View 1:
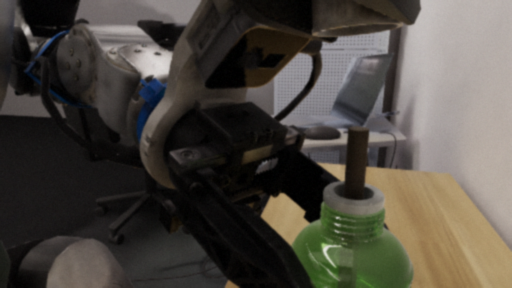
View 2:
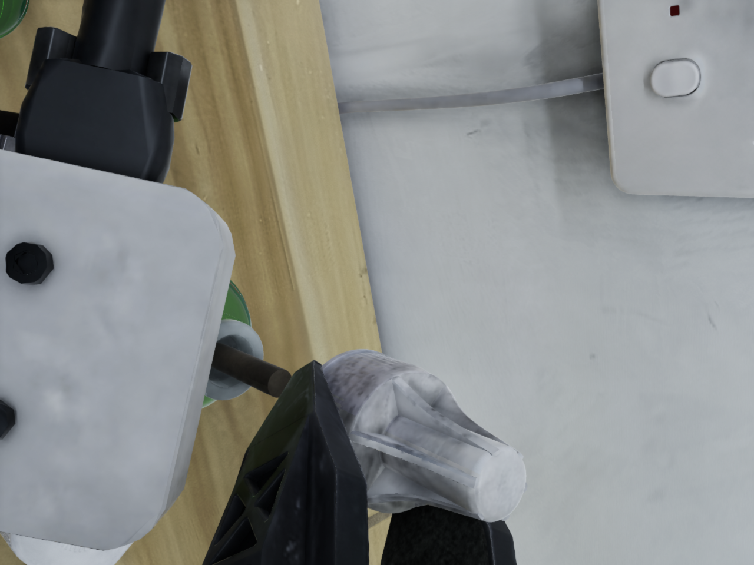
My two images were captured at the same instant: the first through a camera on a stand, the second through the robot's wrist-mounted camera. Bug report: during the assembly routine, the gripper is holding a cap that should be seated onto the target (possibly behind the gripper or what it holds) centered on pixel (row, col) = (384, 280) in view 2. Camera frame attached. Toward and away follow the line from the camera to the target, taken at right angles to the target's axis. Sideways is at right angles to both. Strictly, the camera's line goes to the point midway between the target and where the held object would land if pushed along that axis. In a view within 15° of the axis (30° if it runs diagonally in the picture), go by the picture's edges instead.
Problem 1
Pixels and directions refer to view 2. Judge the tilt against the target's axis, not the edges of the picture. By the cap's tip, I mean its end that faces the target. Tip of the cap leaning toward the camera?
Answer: No
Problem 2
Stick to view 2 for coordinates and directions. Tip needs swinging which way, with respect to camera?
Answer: Toward the camera.
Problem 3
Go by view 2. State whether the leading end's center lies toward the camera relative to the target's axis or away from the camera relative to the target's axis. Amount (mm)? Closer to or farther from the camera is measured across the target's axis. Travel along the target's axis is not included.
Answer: toward, 4.4 mm
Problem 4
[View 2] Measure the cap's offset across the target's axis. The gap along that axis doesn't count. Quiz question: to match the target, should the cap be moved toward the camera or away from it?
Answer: Away from it
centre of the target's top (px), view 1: (358, 128)
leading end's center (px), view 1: (355, 30)
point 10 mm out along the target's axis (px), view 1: (360, 99)
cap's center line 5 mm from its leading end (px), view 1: (355, 14)
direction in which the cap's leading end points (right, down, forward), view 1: [0.07, 0.98, 0.18]
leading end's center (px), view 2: (354, 418)
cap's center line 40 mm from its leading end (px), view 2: (499, 484)
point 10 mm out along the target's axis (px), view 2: (305, 395)
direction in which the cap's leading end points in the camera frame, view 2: [-0.58, -0.10, 0.81]
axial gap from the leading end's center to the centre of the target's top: 31.5 mm
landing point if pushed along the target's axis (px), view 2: (266, 377)
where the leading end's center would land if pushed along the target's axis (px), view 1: (349, 125)
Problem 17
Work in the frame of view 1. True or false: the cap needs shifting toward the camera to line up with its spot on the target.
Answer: True
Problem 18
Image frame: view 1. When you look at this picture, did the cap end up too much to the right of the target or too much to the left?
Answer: left
